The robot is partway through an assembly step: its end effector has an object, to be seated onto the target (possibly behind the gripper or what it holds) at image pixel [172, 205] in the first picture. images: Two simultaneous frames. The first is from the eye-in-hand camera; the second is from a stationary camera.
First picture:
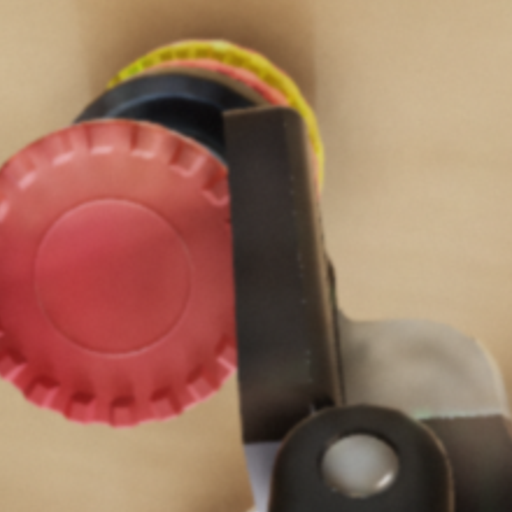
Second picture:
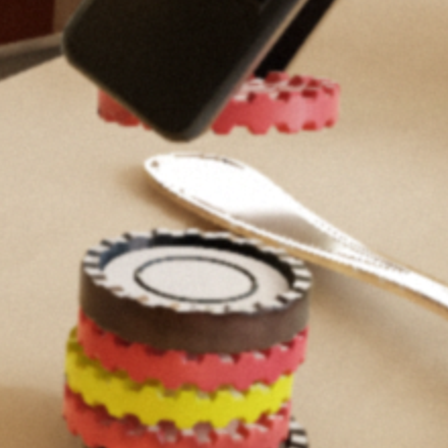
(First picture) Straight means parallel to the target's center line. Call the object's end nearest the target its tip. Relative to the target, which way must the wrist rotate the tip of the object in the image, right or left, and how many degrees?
Right, 8 degrees
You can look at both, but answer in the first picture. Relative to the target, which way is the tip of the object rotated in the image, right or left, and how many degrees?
Left, 8 degrees
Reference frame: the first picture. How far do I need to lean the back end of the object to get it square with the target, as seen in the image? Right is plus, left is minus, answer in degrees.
-8°
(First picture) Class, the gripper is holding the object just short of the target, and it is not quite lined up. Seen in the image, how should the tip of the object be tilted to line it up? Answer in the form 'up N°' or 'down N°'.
up 7°
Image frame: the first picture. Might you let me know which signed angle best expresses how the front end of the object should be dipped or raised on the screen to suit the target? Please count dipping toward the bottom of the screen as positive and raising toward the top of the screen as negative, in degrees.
-7°
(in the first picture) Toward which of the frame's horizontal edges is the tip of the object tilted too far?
Toward the bottom edge
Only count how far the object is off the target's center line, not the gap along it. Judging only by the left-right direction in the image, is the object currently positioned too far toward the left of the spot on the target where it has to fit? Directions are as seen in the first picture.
Yes
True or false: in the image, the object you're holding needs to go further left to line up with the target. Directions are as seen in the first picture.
False
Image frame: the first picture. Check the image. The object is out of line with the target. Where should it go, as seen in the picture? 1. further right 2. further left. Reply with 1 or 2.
1
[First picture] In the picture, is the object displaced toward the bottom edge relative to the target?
Yes
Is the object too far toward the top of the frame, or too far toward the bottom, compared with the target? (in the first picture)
Too far toward the bottom
